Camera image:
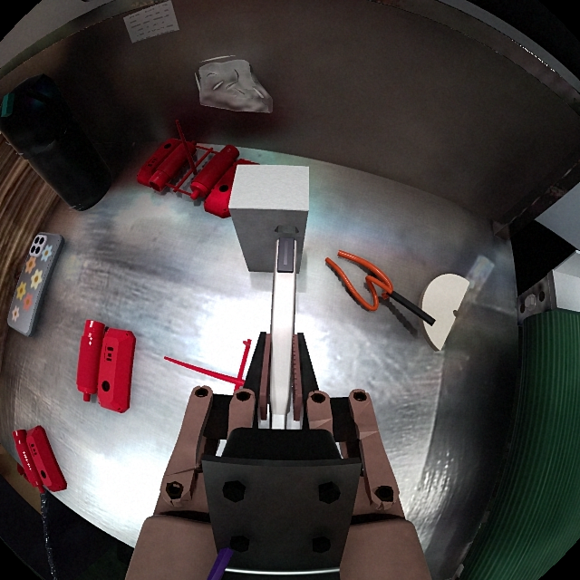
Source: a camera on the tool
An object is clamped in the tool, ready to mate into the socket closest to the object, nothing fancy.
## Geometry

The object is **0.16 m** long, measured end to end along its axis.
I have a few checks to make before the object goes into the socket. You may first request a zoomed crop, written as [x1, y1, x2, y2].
[230, 210, 330, 310]
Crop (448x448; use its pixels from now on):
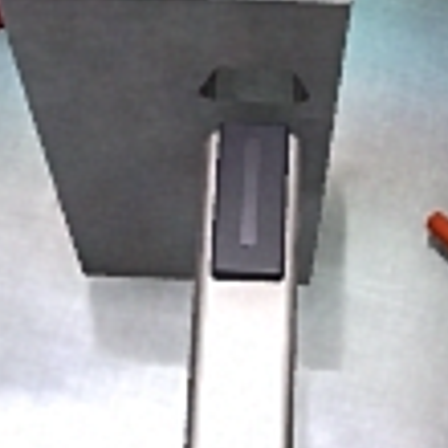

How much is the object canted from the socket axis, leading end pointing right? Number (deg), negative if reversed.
-0.2
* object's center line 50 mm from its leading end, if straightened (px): (237, 417)
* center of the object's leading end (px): (252, 132)
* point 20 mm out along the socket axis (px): (247, 190)
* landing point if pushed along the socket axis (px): (254, 97)
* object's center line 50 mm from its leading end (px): (238, 417)

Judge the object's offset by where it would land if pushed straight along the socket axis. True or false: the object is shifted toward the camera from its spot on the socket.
False

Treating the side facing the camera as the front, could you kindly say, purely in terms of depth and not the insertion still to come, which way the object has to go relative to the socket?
Toward the front
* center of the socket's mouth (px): (253, 85)
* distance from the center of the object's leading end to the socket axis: 3.9 mm
